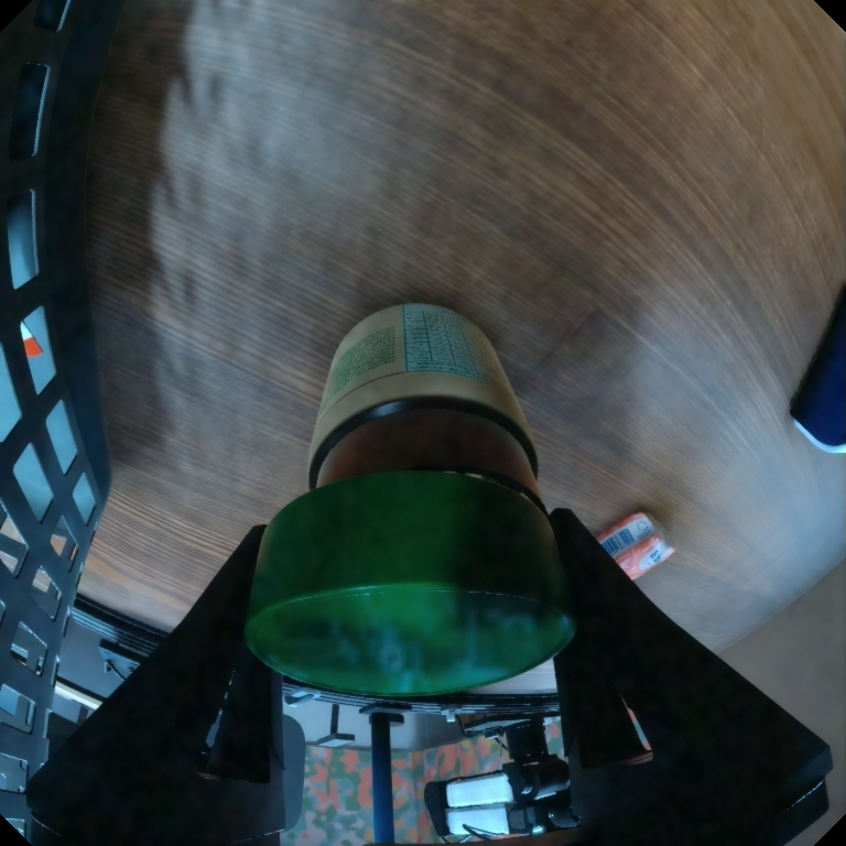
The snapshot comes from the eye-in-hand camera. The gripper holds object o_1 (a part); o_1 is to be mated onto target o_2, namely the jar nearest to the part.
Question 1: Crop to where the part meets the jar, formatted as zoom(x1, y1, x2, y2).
zoom(160, 260, 630, 730)
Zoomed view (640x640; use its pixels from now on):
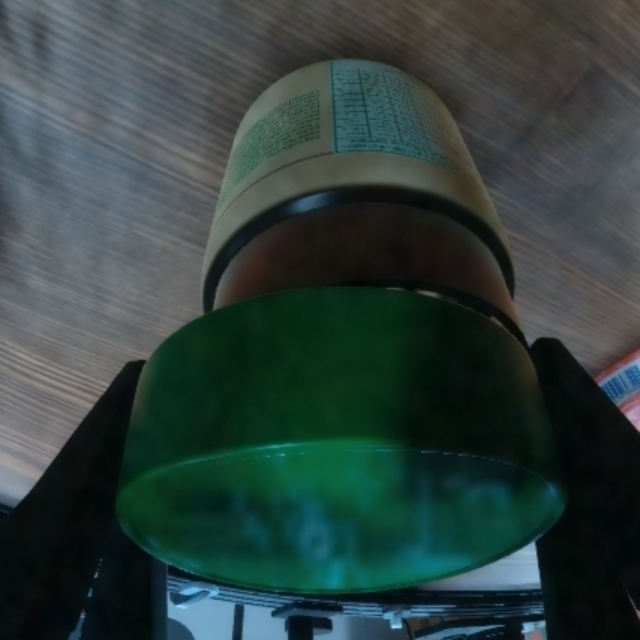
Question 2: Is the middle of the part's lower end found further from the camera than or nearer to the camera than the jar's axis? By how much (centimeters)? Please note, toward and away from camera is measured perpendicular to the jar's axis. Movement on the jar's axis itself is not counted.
0.34 cm nearer
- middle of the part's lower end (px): (338, 426)
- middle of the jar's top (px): (368, 399)
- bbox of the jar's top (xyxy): [200, 279, 530, 471]
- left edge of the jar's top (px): (204, 406)
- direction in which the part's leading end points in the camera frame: [-0.06, -0.61, 0.79]
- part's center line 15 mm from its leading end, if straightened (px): (343, 509)
